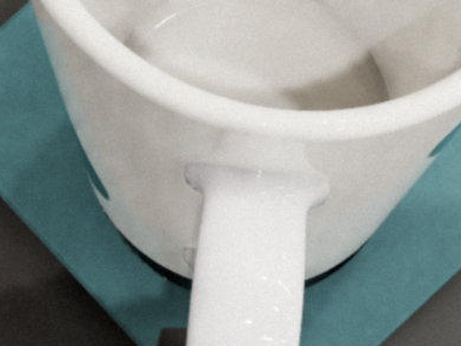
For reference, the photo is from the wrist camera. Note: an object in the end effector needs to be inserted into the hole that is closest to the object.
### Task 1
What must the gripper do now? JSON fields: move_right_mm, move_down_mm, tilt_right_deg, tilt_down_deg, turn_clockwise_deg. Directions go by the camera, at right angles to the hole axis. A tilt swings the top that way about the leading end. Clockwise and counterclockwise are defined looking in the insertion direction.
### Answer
{"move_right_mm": -0.9, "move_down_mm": 0.4, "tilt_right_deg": -6, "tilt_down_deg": 9, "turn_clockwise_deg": 0}
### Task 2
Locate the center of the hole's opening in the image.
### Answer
(244,144)
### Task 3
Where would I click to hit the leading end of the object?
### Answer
(246,132)
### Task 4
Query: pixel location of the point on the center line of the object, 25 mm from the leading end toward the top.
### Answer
(254,91)
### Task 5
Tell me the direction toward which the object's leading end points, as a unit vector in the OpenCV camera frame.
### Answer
[-0.11, 0.22, 0.97]
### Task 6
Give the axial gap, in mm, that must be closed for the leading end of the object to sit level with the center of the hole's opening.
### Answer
Can't tell exactly when looking along the axis: about 0 to 20 mm. A side view would settle it.
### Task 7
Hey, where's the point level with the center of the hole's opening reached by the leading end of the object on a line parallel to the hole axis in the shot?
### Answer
(248,143)
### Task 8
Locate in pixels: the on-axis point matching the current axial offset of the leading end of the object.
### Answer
(242,133)
